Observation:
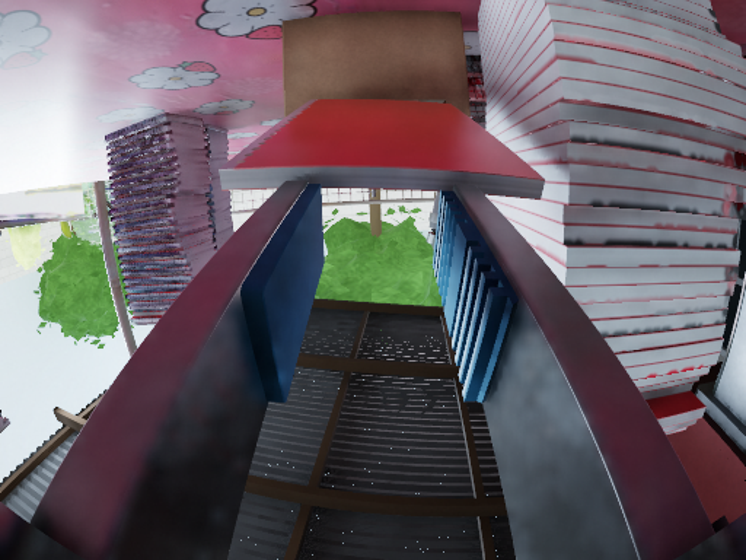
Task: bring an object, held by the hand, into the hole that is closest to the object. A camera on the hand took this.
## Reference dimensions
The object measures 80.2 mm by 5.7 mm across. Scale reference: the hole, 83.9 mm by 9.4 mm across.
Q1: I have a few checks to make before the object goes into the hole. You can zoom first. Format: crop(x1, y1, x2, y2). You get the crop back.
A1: crop(270, 0, 550, 280)
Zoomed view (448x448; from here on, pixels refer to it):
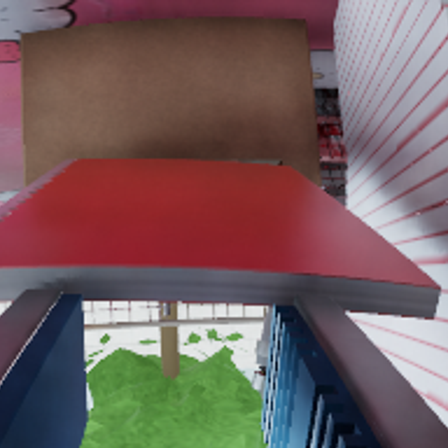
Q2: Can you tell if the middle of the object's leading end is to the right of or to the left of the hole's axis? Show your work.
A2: Leading end at (177, 166), hole at (173, 173)
Gap along the axis ≈ 14.6 mm
Pushed straight in, it lands at (177, 174)
Its miss has a component of 4.2 px right
Scale that way ≈ 2.64 px/mm
Offset = 4.2 / 2.64 = 1.6 mm
=> Right
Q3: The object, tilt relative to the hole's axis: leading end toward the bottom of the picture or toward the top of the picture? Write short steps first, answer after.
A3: Leading end at (177, 166)
50 mm back along its center line: (178, 190)
If it were straight, that would be at (179, 129)
The difference has a component of 58.9 px toward the bottom of the picture
At about 3.46 px/mm, that's 58.9 / 3.46 = 17.0 mm
Its back end leans asin(17.0 / 50) = 20° that way, so its leading end points toward the top of the picture
=> Up
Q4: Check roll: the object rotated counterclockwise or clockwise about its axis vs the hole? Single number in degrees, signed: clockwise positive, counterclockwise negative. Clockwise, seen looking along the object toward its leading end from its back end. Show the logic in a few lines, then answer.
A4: Across its leading end, its midline runs from (65, 167) to (289, 173)
Matched to the hole, that would run from (66, 175) to (289, 165)
So it's rolled about 5° clockwise
=> 5
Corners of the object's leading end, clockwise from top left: (65, 159), (290, 166), (288, 181), (66, 174)
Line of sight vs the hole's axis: 12 degrees
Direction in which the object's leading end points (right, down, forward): [0.01, -0.59, 0.81]
